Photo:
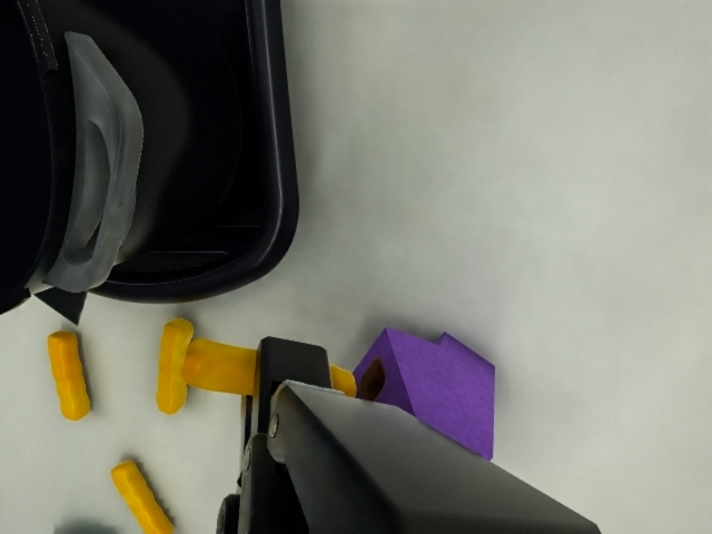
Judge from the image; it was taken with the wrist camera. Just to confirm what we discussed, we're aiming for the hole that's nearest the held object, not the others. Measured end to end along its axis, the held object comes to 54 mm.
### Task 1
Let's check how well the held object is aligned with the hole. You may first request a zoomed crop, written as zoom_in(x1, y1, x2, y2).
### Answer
zoom_in(200, 304, 430, 534)
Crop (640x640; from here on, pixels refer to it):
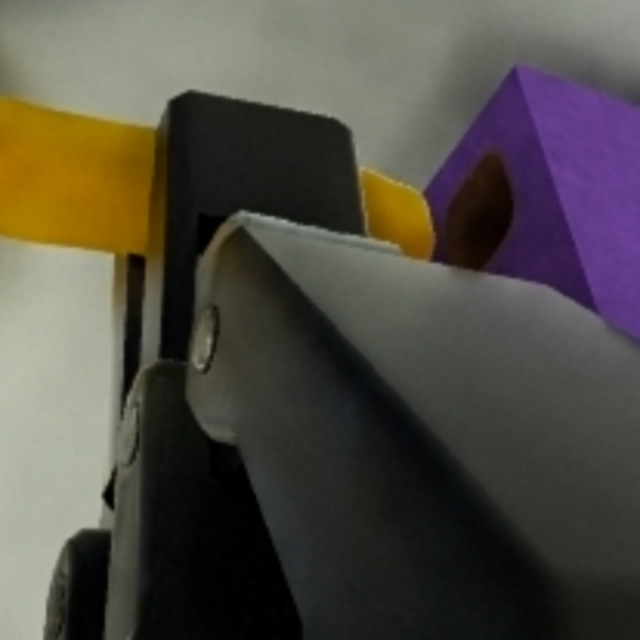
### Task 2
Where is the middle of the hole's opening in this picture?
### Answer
(477, 218)
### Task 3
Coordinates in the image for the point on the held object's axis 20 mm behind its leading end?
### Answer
(261, 215)
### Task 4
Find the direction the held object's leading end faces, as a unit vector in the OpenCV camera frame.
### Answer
[0.91, 0.27, 0.33]
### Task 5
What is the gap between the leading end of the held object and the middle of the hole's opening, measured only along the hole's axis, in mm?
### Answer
10.3
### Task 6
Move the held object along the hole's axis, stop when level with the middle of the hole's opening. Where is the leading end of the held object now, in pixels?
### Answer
(494, 267)
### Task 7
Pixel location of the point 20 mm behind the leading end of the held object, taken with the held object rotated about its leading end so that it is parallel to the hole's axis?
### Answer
(269, 203)
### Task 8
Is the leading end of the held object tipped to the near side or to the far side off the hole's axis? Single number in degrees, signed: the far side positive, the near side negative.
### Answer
-5
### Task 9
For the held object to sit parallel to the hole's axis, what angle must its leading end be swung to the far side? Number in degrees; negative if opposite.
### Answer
5
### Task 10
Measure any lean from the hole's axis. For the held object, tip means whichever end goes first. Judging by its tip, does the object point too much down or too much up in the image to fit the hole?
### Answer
up
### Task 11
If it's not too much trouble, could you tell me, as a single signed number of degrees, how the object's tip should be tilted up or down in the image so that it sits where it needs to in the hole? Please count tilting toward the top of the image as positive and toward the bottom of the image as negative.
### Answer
-4°
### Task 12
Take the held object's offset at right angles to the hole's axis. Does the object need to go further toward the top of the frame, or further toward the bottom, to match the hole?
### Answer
Further toward the top
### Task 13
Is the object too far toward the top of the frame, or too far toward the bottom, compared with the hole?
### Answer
Too far toward the bottom
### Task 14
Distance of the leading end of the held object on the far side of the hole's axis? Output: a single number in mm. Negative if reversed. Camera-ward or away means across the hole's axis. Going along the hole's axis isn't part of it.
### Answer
-7.3
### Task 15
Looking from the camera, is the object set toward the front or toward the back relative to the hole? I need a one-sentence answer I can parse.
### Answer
It is set toward the front.
